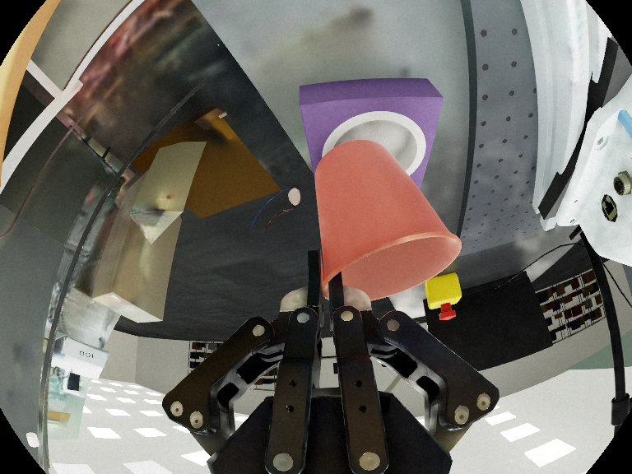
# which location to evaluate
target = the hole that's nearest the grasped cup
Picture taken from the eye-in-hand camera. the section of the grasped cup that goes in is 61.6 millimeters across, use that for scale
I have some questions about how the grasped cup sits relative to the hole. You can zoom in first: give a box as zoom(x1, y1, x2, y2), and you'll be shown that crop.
zoom(210, 30, 470, 290)
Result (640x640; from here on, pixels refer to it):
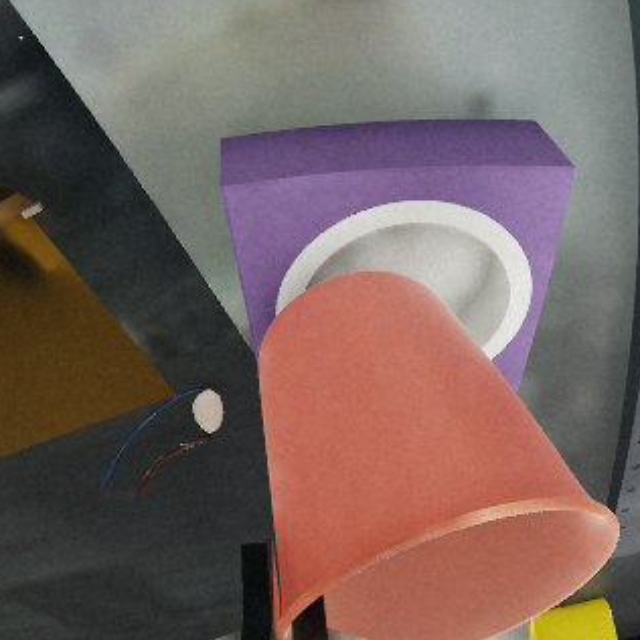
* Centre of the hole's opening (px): x=407, y=311
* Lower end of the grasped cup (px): x=353, y=345
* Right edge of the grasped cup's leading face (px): x=443, y=315
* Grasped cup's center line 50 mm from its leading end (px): x=410, y=485
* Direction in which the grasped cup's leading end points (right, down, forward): [-0.19, -0.83, 0.52]
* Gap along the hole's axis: 4.6 mm
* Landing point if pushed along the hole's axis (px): x=351, y=334
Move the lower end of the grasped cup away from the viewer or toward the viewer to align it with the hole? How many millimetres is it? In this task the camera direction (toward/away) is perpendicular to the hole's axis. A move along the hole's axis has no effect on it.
Toward, 4.2 mm
